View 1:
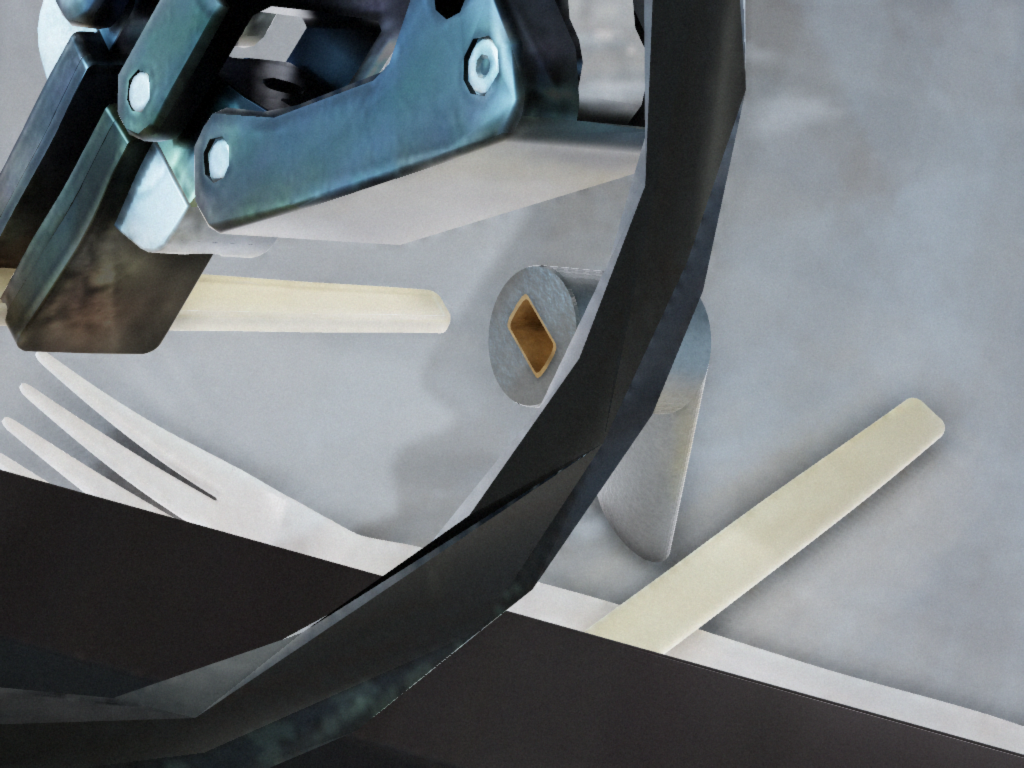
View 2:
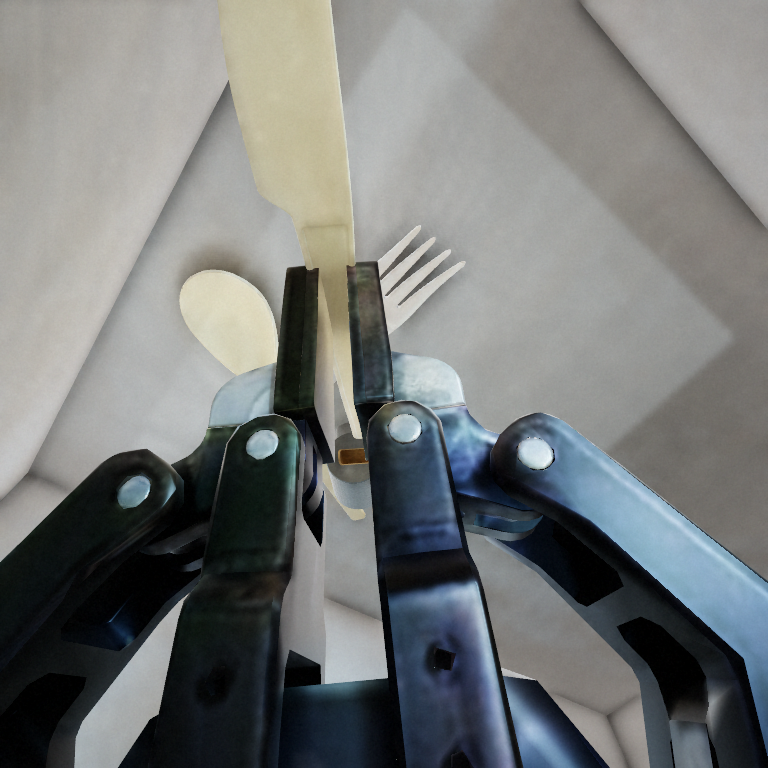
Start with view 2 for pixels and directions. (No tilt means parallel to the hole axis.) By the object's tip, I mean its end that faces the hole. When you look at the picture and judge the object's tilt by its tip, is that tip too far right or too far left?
The tip is too far right.
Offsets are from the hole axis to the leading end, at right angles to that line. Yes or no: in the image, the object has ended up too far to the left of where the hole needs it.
No
